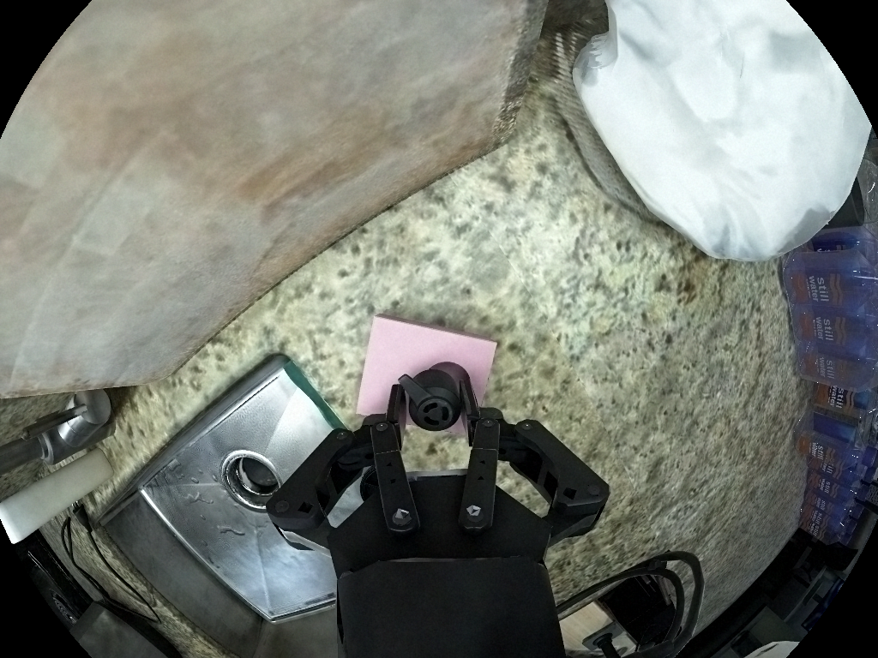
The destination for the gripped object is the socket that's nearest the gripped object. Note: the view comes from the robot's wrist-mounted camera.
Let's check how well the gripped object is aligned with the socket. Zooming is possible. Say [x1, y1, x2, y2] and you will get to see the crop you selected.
[340, 300, 490, 450]
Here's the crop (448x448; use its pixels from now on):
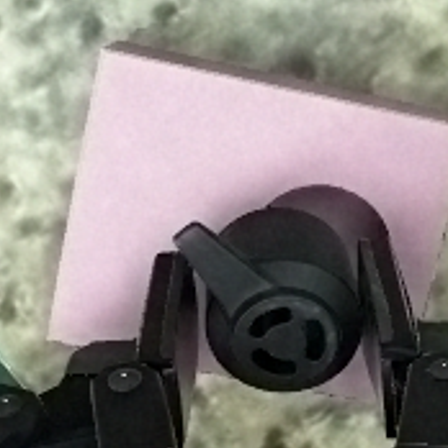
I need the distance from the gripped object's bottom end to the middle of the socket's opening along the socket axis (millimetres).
5.7 mm
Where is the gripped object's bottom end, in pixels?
x=278, y=271
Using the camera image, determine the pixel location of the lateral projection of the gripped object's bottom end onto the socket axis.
x=322, y=260
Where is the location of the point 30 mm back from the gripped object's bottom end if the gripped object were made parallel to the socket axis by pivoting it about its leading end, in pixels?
x=287, y=316
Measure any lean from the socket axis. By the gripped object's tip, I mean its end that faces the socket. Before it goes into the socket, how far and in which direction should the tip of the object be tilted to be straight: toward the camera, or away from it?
8° away from the camera
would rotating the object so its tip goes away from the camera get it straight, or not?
yes
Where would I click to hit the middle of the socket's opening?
x=319, y=253
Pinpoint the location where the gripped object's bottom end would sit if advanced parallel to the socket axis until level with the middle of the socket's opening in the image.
x=276, y=264
